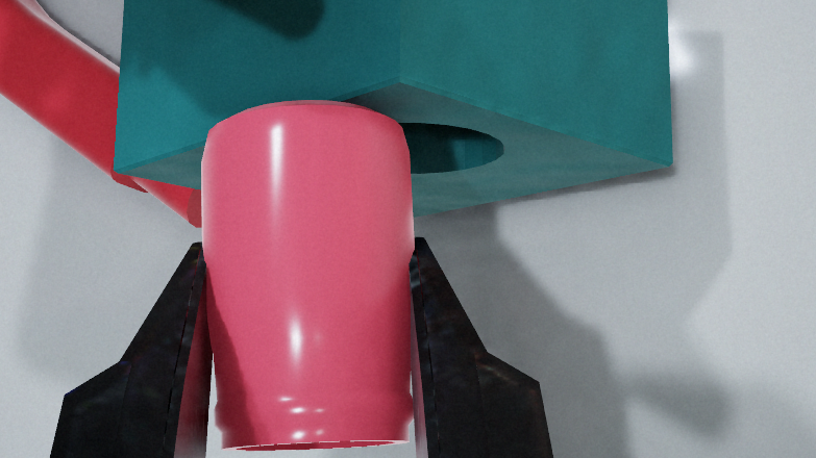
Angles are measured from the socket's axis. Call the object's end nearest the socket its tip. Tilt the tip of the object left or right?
Right

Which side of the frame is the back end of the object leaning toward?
Right

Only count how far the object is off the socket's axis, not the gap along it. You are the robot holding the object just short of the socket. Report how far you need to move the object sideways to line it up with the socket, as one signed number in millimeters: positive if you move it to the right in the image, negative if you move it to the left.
+14.5 mm

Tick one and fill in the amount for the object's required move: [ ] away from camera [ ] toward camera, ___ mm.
Away from camera, 17.5 mm
